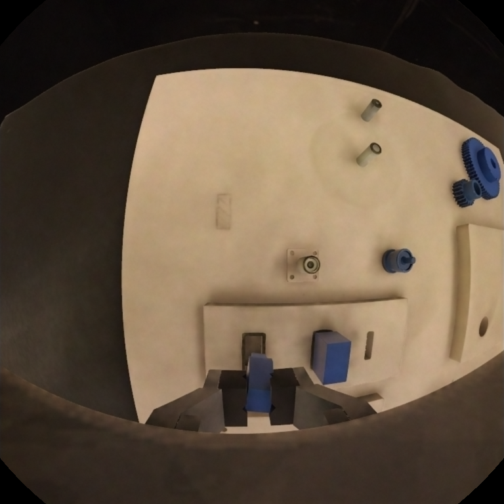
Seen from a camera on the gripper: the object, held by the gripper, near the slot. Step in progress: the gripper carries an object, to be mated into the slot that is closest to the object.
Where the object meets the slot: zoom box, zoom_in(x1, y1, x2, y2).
zoom_in(180, 310, 290, 420)
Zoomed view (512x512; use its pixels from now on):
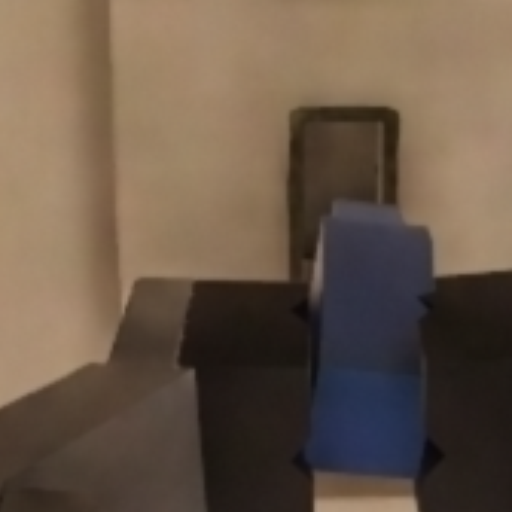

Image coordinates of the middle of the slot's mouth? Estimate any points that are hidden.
[343, 209]

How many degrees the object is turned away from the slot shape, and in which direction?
8° clockwise

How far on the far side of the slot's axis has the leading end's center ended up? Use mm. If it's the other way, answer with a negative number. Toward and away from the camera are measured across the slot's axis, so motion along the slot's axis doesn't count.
3.9

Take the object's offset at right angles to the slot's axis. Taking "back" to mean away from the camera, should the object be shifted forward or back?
forward

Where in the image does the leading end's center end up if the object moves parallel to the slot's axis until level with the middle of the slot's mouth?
[348, 240]

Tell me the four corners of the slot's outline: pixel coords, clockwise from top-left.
[303, 120], [385, 120], [381, 290], [302, 291]

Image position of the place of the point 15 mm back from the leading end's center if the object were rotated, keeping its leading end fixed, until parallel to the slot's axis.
[361, 361]

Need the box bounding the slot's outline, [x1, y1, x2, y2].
[302, 120, 385, 291]

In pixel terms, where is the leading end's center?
[353, 286]

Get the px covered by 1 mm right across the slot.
9.3

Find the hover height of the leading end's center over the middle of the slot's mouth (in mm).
11.7

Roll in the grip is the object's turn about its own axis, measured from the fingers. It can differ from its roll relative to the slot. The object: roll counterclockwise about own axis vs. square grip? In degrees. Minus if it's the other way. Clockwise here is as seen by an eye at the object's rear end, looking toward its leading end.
-9
